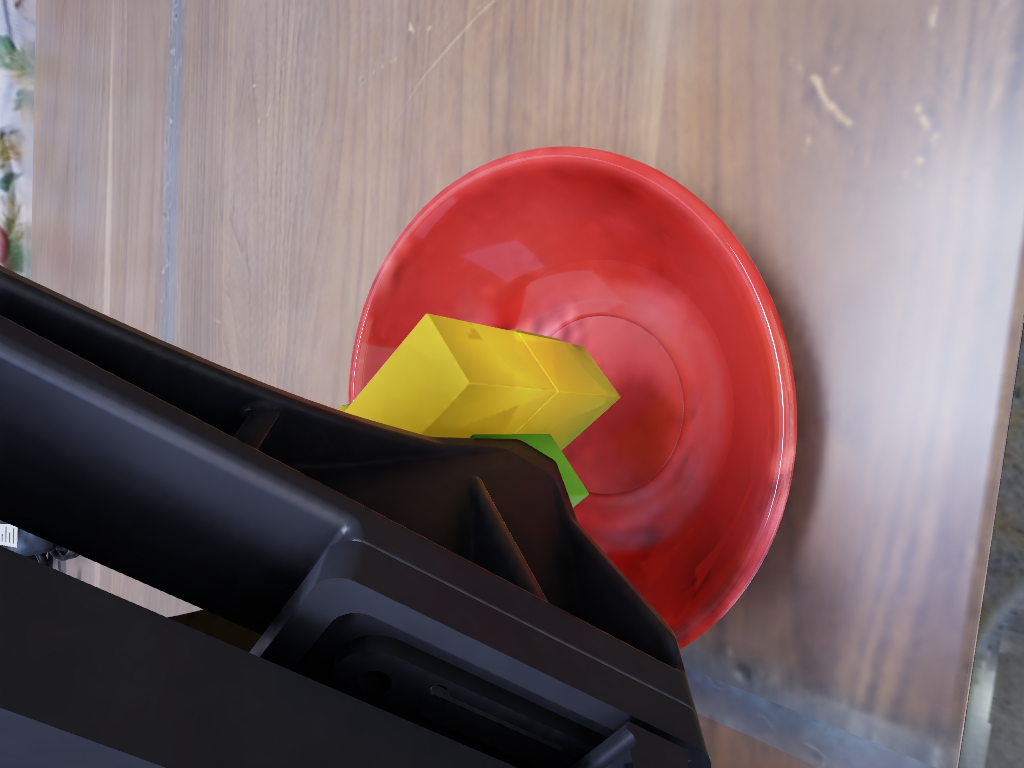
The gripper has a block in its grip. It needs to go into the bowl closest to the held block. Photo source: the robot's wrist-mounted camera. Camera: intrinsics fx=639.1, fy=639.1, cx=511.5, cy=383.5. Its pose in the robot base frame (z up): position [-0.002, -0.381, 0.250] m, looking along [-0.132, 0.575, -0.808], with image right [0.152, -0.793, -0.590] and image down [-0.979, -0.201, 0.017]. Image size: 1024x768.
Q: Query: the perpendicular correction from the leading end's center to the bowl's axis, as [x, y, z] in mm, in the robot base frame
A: [6.3, 8.7, 0.0]
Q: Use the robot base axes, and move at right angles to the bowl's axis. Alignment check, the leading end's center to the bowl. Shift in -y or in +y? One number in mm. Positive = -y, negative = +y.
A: -9
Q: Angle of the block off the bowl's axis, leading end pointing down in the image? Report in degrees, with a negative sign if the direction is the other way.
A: 4
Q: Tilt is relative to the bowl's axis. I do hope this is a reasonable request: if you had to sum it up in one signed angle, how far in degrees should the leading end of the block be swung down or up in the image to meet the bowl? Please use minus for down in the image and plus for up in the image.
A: +4°
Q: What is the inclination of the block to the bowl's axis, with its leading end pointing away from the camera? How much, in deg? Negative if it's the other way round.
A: 0
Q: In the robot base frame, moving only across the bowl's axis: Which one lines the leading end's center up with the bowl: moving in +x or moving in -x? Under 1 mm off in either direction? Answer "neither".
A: +x
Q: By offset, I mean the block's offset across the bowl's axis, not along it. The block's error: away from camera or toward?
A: Toward the camera.
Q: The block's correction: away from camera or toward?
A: Away from the camera.
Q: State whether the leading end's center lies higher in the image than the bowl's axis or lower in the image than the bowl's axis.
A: lower
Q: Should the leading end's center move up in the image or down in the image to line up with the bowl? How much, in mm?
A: 9 mm up
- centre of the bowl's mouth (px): (515, 412)
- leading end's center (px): (528, 440)
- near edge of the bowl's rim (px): (771, 376)
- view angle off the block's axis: 35°
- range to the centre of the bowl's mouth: 20.0 cm
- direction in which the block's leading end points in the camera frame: [0.60, 0.06, 0.80]
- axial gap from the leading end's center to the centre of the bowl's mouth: 4 mm
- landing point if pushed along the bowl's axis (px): (535, 439)
